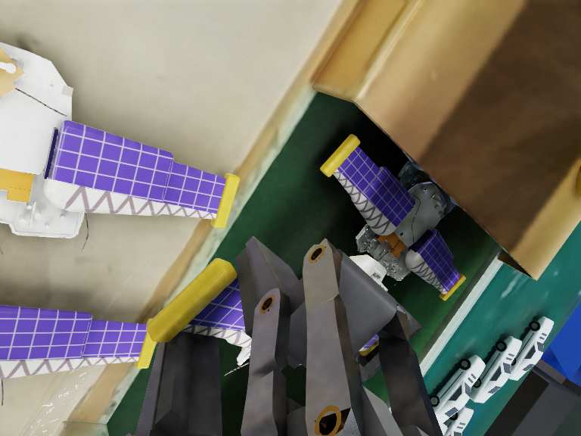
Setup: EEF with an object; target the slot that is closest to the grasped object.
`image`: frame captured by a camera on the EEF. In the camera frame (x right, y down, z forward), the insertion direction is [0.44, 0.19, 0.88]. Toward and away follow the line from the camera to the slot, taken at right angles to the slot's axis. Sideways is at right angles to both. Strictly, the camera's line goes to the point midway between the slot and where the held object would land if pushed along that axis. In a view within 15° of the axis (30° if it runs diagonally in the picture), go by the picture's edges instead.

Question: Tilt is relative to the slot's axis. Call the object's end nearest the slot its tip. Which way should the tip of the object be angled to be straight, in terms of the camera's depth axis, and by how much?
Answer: Toward the camera, 3.0°
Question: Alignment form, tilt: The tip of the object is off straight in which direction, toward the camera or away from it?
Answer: The tip is off straight by 3.0° away from the camera.
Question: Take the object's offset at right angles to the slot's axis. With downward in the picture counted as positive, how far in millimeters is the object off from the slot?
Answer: -7.8 mm
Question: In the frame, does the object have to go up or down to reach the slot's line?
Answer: It has to go down in the frame.
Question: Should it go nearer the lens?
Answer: No
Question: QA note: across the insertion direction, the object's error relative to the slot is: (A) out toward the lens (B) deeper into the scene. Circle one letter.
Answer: A
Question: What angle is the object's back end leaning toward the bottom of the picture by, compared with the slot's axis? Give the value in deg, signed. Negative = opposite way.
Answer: -6.1
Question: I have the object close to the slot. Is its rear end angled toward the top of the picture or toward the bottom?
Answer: Top
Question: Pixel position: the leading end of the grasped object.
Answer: [377, 340]
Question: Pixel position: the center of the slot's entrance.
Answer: [374, 349]
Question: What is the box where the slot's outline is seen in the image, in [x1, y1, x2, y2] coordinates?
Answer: [356, 331, 391, 367]
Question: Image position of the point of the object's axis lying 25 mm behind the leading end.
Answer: [370, 338]
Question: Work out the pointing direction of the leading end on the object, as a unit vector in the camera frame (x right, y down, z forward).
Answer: [0.42, 0.30, 0.85]
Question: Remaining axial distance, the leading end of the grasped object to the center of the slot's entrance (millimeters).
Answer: Hard to tell from this far: roughly 0 to 34 mm. A closer look would settle it.
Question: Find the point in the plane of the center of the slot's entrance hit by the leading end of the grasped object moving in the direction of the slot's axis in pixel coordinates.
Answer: [381, 338]
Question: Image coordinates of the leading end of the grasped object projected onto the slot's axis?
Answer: [369, 351]
